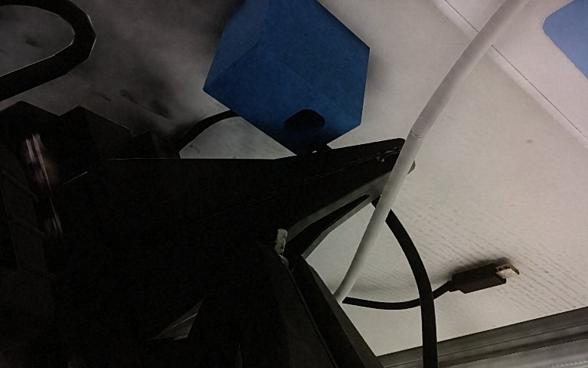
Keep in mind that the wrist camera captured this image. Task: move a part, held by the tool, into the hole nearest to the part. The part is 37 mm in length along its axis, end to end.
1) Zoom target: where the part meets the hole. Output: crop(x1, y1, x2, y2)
crop(200, 60, 420, 280)
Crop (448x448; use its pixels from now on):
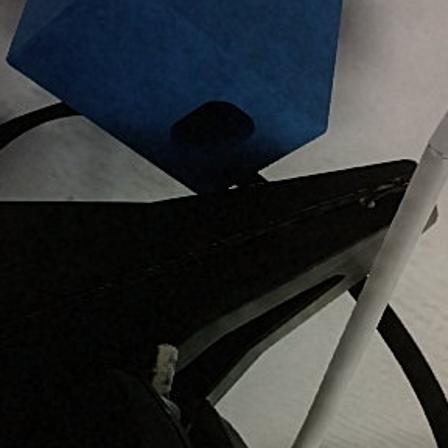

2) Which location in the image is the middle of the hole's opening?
(211, 130)

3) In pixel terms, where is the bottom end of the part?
(150, 356)

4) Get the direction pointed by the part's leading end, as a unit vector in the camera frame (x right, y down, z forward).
[0.17, -0.80, 0.57]

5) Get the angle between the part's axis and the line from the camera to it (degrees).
60.8 degrees

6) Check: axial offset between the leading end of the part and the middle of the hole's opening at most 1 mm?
no

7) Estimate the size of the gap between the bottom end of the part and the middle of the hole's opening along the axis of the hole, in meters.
0.0324 m

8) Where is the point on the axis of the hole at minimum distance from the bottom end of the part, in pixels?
(167, 350)

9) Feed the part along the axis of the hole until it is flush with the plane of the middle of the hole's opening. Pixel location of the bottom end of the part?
(196, 138)

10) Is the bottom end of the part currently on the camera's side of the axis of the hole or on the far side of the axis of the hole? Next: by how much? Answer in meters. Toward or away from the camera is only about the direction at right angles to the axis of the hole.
far side, 0.0020 m

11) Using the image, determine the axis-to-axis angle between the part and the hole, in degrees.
0.6 degrees
